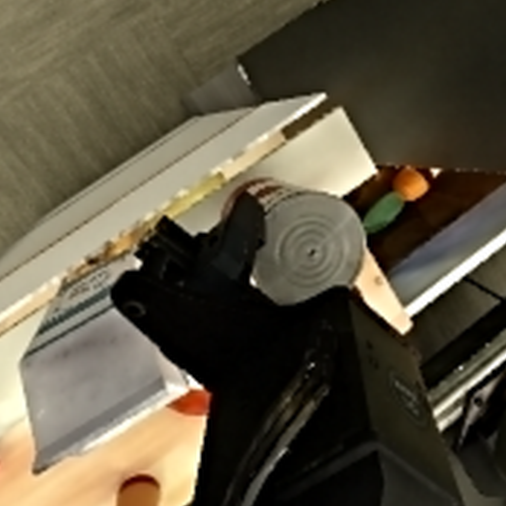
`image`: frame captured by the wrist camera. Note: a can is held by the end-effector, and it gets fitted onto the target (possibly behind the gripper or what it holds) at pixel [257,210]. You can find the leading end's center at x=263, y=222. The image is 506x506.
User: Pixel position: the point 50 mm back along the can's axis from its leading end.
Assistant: x=300, y=246

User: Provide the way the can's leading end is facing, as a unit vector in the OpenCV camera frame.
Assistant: [-0.26, -0.12, 0.96]

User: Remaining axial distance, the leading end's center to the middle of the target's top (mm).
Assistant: Hard to tell from this far: probably 0 to 16 mm. A closer look would help.

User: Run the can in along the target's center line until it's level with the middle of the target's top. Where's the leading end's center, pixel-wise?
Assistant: x=257, y=217

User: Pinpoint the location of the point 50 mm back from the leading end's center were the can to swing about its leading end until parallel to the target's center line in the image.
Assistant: x=298, y=249

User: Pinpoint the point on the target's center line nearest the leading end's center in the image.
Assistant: x=264, y=214

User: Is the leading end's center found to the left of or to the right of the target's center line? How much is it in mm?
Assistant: Left, 0.3 mm

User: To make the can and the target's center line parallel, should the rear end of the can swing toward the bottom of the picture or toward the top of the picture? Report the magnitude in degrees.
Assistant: Down, 1°

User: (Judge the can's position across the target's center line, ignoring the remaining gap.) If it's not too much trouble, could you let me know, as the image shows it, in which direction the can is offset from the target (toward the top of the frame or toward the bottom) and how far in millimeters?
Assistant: Toward the bottom of the frame, 3.3 mm

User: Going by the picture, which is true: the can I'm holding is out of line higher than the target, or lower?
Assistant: lower
